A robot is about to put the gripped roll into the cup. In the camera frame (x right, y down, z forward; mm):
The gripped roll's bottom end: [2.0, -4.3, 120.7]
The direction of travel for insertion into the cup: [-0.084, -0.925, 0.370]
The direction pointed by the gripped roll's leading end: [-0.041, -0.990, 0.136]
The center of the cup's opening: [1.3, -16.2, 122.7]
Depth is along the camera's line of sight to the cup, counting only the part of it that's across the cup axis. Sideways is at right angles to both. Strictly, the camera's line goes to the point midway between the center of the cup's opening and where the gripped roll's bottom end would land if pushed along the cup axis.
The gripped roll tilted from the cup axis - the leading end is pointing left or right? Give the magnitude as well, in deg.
3° right
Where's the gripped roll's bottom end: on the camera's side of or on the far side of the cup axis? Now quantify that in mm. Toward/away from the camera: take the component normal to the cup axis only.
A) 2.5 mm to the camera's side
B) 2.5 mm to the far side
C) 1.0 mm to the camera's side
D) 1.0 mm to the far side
B
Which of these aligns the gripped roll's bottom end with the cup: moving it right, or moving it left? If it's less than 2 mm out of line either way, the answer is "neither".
neither
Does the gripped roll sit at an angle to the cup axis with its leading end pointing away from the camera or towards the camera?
towards
